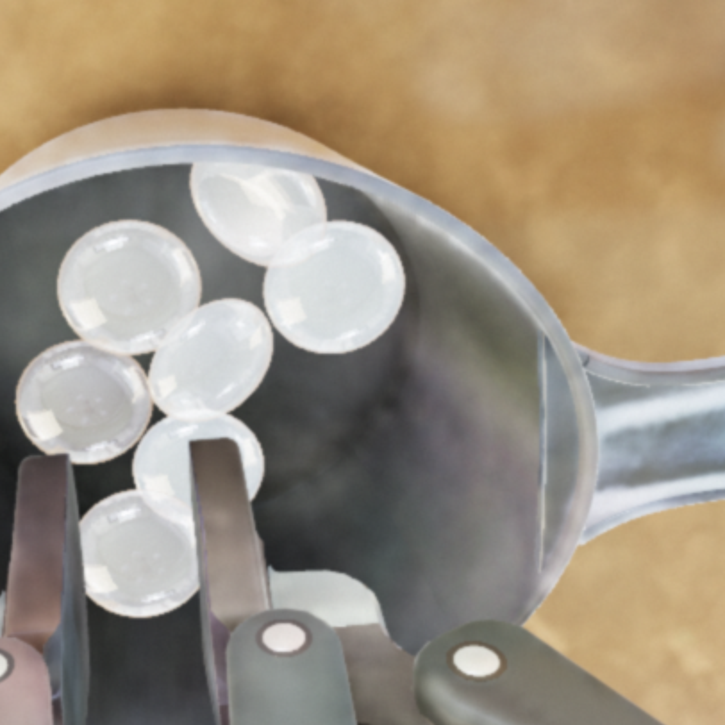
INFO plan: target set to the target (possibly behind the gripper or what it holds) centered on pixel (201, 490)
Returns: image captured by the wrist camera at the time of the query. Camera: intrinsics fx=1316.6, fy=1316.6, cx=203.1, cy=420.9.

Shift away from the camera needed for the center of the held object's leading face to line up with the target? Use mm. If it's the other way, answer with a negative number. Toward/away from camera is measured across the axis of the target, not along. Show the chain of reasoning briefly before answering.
Leading end at (140, 541), target at (201, 490)
Gap along the axis ≈ 6.5 mm
Pushed straight on, it lands at (139, 513)
Its miss has a component of 18.0 px away from the camera
Scale that way ≈ 5.67 px/mm
Offset = 18.0 / 5.67 = 3.2 mm
So: -3.2
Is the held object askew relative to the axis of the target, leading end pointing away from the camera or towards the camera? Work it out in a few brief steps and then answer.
If it were straight, the held object would be seen about 37° from end-on
It's seen about 31° from end-on
Its back end leans 37 - 31 = 6° towards the camera, so its leading end points away from the camera
So: Away
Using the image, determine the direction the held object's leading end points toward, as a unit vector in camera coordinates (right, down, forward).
[-0.07, -0.43, 0.90]
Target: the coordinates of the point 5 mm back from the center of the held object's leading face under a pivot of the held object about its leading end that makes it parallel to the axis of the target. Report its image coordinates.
(141, 563)
